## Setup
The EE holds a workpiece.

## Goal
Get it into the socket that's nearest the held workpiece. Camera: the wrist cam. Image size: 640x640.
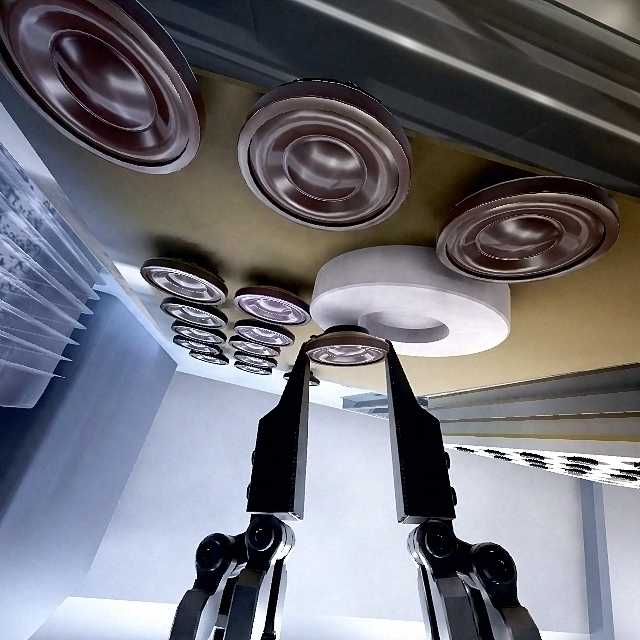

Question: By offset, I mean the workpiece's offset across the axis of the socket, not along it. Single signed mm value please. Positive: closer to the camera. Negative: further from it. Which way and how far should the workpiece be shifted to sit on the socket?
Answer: 6.7
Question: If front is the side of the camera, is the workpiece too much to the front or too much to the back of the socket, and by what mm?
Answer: Too much to the back, 6.7 mm.
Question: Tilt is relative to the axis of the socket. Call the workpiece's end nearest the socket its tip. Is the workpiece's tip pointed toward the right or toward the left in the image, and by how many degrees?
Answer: Toward the left, 10°
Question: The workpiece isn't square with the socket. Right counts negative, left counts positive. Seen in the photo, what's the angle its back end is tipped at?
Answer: -10°
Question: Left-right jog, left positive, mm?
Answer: -20.6 mm
